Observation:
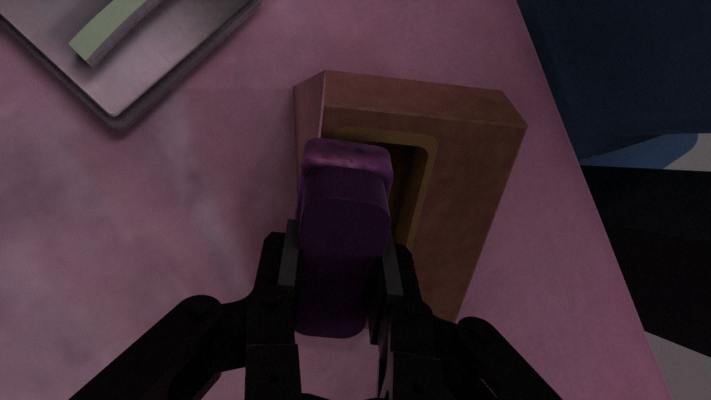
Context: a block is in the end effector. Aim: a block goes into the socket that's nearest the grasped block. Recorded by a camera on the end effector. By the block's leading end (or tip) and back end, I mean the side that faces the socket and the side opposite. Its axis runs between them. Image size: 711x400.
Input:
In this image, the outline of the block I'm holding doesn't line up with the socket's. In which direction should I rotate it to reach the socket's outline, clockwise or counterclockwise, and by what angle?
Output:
Counterclockwise, 2°.
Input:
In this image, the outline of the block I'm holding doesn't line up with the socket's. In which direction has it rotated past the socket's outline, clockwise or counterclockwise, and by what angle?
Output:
Clockwise, 2°.
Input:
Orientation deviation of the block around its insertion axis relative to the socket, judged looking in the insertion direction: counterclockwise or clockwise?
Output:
clockwise
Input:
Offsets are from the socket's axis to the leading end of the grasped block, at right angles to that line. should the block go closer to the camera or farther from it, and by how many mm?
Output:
farther from the camera, 8.3 mm
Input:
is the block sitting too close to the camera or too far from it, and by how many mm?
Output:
too close to the camera, 8.3 mm
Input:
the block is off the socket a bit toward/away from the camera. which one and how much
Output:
toward, 8.3 mm
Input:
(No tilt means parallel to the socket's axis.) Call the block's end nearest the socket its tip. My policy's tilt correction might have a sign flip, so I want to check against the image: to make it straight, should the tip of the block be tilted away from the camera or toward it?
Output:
The tip should be tilted toward the camera.
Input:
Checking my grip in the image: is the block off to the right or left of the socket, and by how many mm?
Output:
Left, 15.1 mm
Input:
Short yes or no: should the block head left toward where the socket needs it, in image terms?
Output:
No
